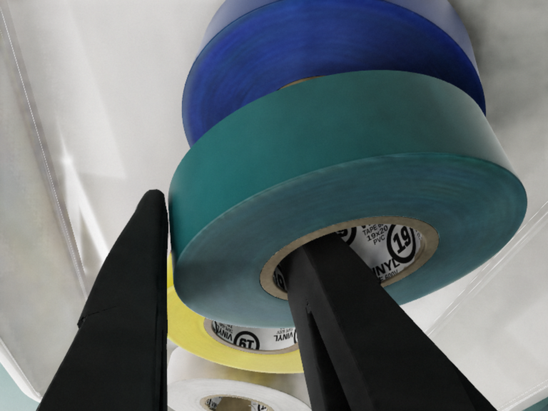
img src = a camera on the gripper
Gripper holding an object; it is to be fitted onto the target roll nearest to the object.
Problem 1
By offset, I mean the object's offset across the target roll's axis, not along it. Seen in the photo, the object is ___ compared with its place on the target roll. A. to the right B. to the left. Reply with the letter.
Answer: A
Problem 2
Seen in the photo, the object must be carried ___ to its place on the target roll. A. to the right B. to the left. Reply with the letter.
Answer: B
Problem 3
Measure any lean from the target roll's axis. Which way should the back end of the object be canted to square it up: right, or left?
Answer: It should be canted left.
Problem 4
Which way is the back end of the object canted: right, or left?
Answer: It's canted right.
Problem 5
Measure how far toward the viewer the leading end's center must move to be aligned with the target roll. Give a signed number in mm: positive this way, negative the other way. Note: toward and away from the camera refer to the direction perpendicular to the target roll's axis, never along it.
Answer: -0.7
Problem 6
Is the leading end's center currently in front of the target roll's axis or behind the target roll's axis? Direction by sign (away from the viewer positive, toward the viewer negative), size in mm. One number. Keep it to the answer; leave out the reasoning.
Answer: -0.7
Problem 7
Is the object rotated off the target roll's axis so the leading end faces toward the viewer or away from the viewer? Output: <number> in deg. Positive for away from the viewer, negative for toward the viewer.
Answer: -8
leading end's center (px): (328, 192)
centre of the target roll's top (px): (327, 139)
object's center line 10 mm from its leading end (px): (339, 229)
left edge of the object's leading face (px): (172, 219)
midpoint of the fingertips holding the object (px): (222, 216)
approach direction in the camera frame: [0.12, -0.76, 0.63]
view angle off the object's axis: 58 deg
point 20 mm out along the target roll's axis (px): (322, 197)
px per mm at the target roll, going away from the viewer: 2.9
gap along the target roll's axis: 18.9 mm
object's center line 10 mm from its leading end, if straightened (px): (326, 227)
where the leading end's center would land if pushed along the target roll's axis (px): (332, 137)
